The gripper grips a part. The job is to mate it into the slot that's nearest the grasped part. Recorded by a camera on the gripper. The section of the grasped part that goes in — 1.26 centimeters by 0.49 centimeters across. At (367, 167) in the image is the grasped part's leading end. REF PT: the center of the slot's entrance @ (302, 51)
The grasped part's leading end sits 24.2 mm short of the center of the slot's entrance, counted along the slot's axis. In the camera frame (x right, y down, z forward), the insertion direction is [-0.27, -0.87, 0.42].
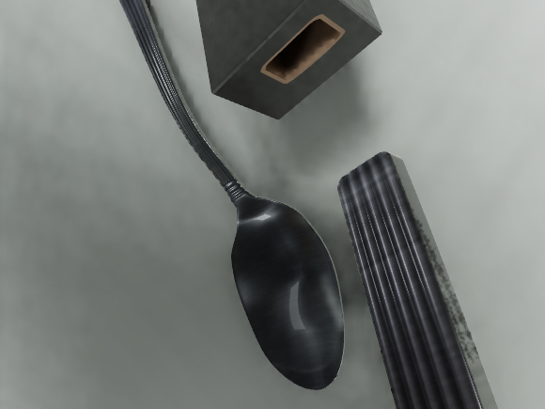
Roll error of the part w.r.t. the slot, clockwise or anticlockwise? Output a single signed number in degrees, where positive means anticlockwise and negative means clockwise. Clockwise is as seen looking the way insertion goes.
+1.4
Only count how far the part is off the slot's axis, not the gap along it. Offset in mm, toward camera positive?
-4 mm
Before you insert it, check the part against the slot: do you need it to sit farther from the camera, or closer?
Closer
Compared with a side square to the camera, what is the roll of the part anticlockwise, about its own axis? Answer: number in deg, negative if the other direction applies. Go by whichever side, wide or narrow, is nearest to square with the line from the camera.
+31.8
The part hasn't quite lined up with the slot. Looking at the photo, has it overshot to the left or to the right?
It has overshot to the right.
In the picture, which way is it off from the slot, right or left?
right
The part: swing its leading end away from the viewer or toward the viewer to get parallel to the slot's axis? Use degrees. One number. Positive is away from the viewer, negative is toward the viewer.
+1.2
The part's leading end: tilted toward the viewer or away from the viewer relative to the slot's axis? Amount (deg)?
1.2 deg toward
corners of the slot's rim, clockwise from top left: (262, 68), (317, 16), (343, 34), (289, 82)
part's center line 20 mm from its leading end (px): (404, 285)
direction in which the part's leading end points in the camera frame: [-0.26, -0.88, 0.40]
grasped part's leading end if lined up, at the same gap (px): (336, 166)
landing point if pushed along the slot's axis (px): (331, 58)
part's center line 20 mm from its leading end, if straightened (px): (405, 284)
